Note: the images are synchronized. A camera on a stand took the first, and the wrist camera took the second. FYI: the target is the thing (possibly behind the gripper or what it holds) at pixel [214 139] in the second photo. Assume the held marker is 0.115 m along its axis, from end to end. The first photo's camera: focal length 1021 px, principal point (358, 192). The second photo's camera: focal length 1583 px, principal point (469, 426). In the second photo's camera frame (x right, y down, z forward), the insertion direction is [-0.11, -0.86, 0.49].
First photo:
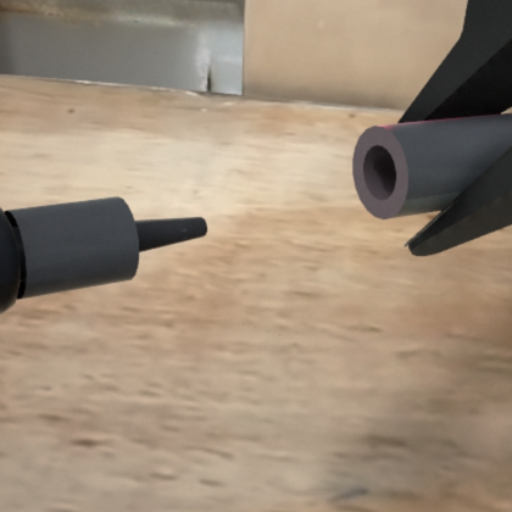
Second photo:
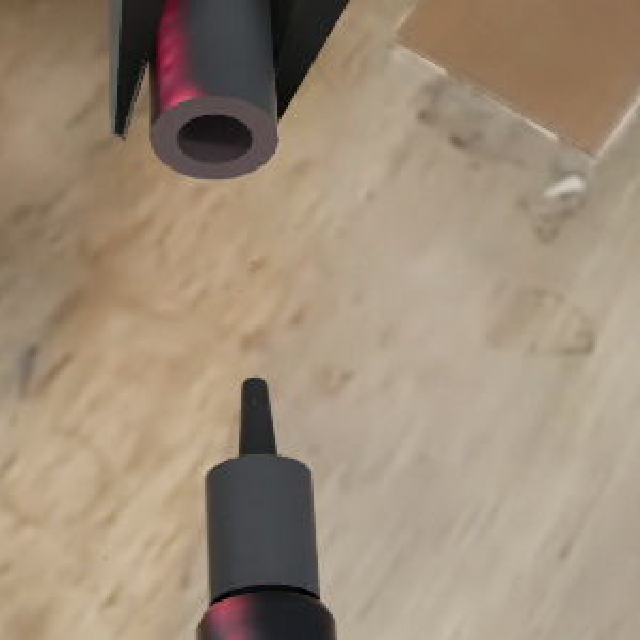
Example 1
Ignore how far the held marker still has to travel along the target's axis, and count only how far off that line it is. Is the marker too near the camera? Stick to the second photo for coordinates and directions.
No
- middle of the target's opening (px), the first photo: (379, 172)
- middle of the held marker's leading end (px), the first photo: (203, 226)
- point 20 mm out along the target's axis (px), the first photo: (273, 186)
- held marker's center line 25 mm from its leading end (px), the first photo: (30, 252)
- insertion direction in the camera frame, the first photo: [0.82, -0.11, 0.57]
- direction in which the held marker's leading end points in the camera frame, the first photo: [0.82, -0.12, 0.56]
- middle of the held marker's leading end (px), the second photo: (254, 382)
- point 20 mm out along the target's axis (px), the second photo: (220, 274)
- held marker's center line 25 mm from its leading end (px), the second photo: (263, 585)
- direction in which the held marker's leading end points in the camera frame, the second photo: [-0.11, -0.87, 0.48]
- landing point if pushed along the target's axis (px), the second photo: (241, 156)
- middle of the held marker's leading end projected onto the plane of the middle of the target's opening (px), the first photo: (384, 200)
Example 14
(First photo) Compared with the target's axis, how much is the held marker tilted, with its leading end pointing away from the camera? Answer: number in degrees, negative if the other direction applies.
-1
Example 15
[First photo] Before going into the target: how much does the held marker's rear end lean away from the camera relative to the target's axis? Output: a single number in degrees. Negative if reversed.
1
